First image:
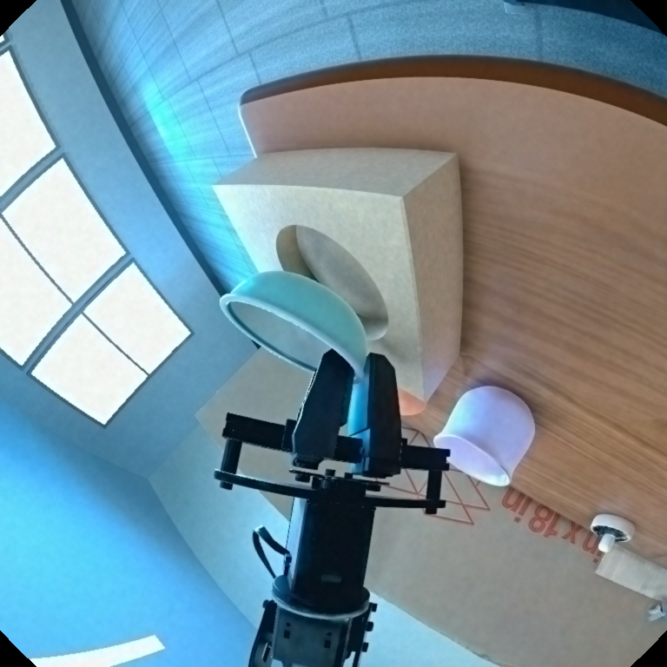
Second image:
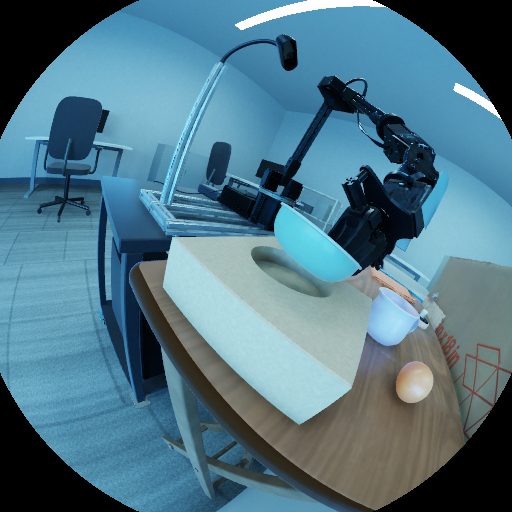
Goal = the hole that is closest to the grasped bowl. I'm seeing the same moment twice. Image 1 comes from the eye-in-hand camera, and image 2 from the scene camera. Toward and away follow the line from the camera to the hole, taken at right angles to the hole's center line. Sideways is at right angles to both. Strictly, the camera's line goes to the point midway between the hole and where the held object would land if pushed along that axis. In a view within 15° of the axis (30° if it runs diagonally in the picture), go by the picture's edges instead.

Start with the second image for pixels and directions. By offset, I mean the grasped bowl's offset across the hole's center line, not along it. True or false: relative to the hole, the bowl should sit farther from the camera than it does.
True

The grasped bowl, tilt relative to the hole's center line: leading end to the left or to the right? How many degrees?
left, 12 degrees

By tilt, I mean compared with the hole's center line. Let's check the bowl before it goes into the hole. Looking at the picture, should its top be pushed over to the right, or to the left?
Left

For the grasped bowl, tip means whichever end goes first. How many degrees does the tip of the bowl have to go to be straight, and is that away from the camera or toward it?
8°, away from the camera
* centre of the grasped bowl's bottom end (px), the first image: (313, 301)
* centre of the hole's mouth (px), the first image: (327, 287)
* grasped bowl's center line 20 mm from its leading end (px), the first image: (292, 338)
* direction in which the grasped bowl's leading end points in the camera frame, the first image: [0.44, -0.84, 0.33]
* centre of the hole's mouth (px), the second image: (294, 268)
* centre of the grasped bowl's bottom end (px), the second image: (301, 260)
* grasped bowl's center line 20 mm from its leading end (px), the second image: (319, 238)
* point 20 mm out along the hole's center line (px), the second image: (306, 244)
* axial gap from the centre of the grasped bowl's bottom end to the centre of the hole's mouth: 9 mm
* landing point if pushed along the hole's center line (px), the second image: (295, 271)
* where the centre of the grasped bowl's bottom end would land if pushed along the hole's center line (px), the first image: (325, 290)
